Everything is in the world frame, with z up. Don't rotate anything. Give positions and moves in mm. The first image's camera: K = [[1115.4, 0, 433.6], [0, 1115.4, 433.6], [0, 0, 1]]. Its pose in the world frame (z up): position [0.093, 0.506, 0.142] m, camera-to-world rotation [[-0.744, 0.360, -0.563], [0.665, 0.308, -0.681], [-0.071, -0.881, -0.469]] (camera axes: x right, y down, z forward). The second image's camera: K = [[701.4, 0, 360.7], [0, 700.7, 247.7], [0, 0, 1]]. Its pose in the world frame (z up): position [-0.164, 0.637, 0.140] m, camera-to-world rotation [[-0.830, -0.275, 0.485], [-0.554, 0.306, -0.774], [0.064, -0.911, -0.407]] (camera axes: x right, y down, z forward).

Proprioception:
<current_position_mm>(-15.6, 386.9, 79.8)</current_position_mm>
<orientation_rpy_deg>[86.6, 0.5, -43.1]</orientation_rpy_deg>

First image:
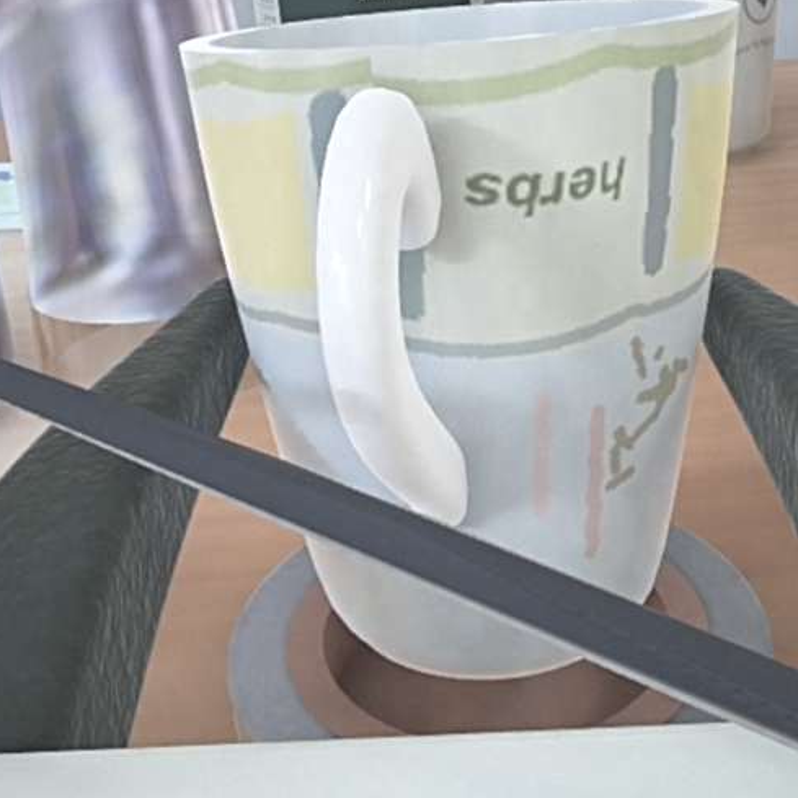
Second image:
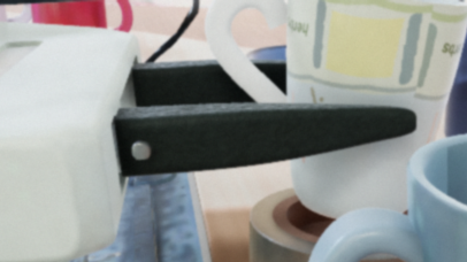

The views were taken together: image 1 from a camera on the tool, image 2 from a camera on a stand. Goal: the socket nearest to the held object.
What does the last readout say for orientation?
[86.6, 0.5, -43.1]
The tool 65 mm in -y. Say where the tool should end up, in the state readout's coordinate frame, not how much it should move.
(-15.6, 321.9, 79.8)
